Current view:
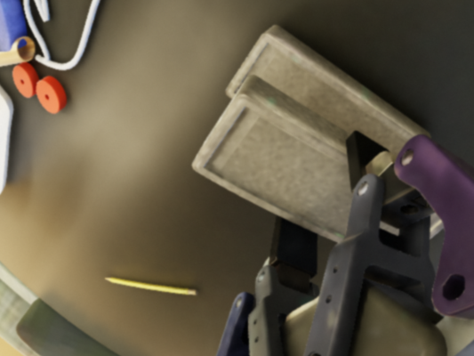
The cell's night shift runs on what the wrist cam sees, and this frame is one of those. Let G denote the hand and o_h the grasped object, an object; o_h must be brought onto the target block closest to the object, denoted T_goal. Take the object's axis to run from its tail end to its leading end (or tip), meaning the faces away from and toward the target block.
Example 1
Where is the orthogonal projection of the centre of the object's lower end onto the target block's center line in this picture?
(329, 152)
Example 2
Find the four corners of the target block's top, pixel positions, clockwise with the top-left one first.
(264, 29), (440, 153), (387, 200), (222, 93)
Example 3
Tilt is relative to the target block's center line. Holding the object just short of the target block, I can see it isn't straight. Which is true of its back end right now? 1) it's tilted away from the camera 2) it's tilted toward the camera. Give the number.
2
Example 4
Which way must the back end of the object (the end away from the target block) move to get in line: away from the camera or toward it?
Away from the camera
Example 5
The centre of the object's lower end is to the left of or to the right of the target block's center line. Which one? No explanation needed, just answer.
Right
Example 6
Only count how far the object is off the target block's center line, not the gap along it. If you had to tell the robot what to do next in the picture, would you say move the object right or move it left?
I'd say move it left.
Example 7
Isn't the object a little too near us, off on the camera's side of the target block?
No
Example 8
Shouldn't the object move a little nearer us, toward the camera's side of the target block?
Yes
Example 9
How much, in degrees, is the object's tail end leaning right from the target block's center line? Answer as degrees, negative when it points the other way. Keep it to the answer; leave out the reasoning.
7
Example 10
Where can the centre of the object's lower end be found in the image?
(330, 167)
